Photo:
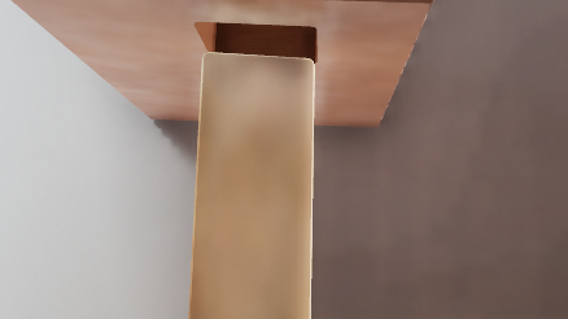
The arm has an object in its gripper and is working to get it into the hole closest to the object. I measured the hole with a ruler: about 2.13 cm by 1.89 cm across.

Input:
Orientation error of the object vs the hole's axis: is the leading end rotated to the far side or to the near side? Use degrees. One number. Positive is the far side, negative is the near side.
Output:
-2
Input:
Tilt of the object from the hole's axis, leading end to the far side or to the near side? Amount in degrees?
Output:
near side, 2°
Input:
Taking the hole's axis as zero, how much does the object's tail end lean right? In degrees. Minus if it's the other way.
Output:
1
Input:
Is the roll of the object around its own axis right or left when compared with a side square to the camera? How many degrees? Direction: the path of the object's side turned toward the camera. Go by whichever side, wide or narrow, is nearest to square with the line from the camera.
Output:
right, 2°
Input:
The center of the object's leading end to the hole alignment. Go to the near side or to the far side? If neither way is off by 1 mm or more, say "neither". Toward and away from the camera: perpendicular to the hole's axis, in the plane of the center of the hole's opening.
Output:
near side
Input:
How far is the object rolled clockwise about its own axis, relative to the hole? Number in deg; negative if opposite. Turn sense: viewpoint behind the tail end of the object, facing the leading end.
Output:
7
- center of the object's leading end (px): (257, 67)
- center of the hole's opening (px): (260, 44)
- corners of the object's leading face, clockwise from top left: (202, 49), (316, 56), (302, 82), (205, 77)
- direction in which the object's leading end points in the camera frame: [0.03, -0.98, 0.20]
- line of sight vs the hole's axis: 73°
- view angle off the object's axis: 77°
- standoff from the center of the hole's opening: 3.3 mm
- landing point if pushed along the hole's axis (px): (258, 48)
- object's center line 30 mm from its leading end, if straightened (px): (246, 251)
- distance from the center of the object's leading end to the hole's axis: 2.4 mm
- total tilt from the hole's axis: 2°
